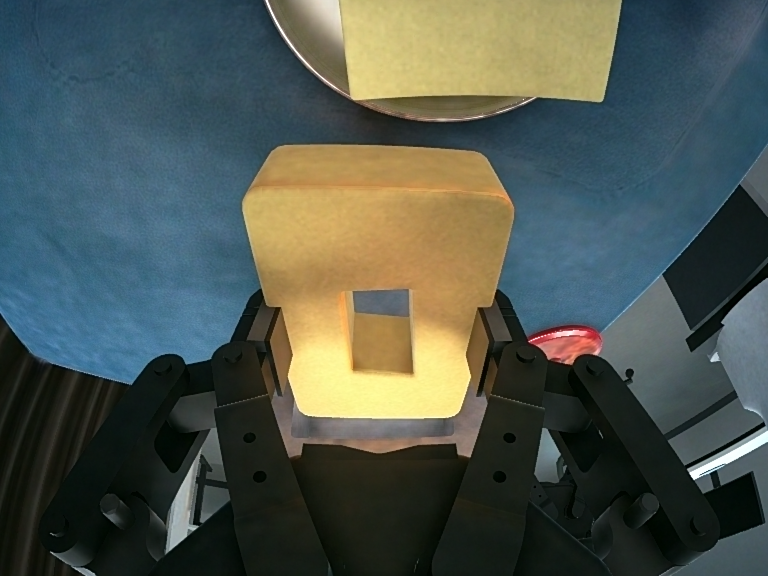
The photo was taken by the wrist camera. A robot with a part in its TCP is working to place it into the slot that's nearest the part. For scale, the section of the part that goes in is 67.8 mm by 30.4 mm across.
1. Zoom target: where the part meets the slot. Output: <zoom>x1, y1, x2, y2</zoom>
<zoom>200, 80, 620, 500</zoom>
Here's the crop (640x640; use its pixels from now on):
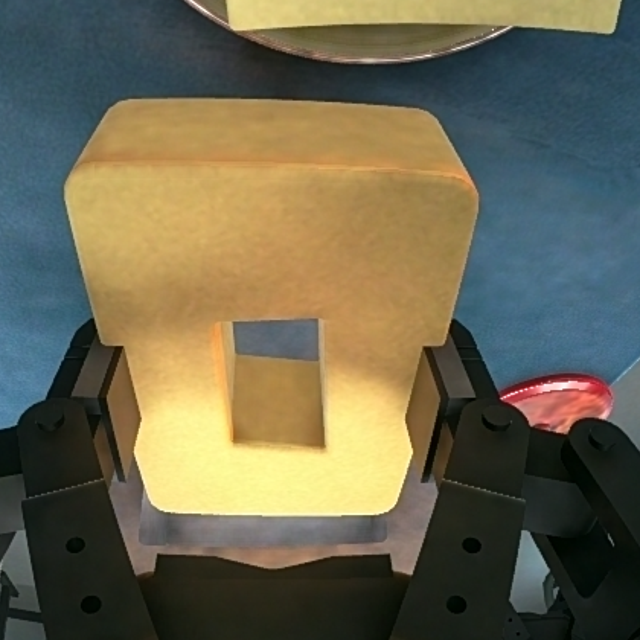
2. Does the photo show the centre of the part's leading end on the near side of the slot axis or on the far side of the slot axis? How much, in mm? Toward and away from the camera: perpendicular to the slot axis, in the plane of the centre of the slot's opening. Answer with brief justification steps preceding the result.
Leading end at (271, 472), slot at (261, 493)
Gap along the axis ≈ 4.6 mm
Pushed straight in, it lands at (271, 479)
Its miss has a component of 12.7 px to the far side
Scale that way ≈ 3.09 px/mm
Offset = 12.7 / 3.09 = 4.1 mm
So: 4.1 mm to the far side
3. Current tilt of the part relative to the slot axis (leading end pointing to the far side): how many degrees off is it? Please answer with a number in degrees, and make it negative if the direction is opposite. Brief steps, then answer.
Leading end at (271, 472)
50 mm back along its center line: (277, 349)
If it were straight, that would be at (259, 373)
The difference has a component of 23.3 px to the far side
At about 3.67 px/mm, that's 23.3 / 3.67 = 6.3 mm
Its rear end leans asin(6.3 / 50) = 7° that way, so its leading end points to the near side
So: -7
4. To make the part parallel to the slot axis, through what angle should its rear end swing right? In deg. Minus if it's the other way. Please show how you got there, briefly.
Leading end at (271, 472)
50 mm back along its center line: (277, 349)
If it were straight, that would be at (259, 373)
The difference has a component of 21.8 px right
At about 4.53 px/mm, that's 21.8 / 4.53 = 4.8 mm
Its rear end leans asin(4.8 / 50) = 6° that way, so its leading end points left
So: -6
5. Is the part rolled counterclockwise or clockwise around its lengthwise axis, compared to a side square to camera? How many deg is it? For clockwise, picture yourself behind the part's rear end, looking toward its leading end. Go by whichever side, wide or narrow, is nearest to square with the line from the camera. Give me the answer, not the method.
2° counterclockwise
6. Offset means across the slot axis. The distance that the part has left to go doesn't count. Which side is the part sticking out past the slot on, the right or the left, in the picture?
right
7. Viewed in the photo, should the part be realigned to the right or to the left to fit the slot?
Left
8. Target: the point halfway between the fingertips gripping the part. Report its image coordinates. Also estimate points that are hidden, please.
(273, 336)
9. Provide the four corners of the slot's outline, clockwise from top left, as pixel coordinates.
(148, 444), (378, 439), (388, 542), (137, 544)
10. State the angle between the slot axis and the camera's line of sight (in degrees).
24
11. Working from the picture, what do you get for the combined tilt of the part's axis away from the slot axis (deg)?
9
